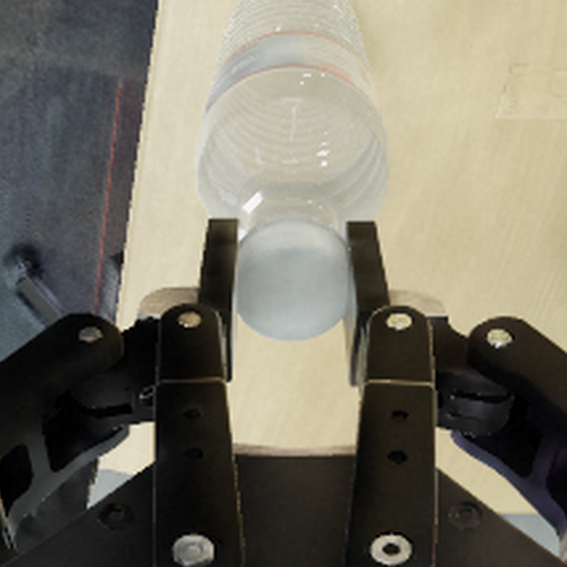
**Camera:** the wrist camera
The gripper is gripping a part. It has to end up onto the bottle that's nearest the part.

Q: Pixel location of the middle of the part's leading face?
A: (292, 268)

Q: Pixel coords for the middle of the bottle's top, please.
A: (291, 236)

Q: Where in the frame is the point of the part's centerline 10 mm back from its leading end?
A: (292, 291)

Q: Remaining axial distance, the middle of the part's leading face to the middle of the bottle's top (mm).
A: 31.0 mm

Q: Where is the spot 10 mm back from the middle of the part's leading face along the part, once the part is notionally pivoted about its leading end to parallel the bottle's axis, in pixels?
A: (291, 293)

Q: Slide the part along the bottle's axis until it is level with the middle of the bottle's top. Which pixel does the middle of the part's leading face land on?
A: (292, 203)

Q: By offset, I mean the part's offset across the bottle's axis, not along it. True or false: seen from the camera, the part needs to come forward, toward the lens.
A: False

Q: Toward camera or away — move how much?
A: 10.9 mm away from the camera.

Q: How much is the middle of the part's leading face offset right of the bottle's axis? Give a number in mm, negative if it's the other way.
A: 0.2
